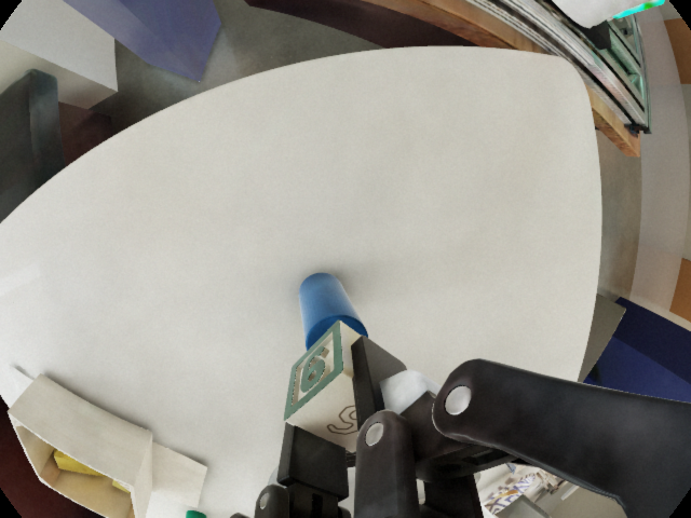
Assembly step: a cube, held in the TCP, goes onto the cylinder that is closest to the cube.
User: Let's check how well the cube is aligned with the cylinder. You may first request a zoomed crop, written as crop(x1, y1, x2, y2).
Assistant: crop(240, 270, 420, 450)
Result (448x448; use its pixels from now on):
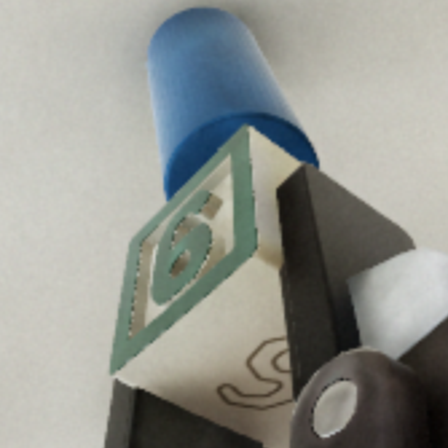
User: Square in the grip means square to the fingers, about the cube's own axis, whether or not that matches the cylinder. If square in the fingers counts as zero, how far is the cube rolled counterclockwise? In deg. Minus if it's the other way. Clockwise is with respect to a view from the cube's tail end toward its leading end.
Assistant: -1
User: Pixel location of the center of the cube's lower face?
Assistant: (257, 232)
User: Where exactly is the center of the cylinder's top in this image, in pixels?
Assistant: (244, 186)
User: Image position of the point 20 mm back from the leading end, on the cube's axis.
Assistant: (265, 318)
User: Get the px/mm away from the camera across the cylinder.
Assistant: 4.6
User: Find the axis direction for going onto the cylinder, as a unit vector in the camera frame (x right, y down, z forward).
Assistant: [-0.21, -0.27, 0.94]
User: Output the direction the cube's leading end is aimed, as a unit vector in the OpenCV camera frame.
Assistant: [-0.06, -0.29, 0.95]
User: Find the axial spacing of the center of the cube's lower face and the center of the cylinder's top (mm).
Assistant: 14.3
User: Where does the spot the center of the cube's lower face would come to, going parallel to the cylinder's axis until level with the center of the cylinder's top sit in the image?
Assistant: (241, 186)
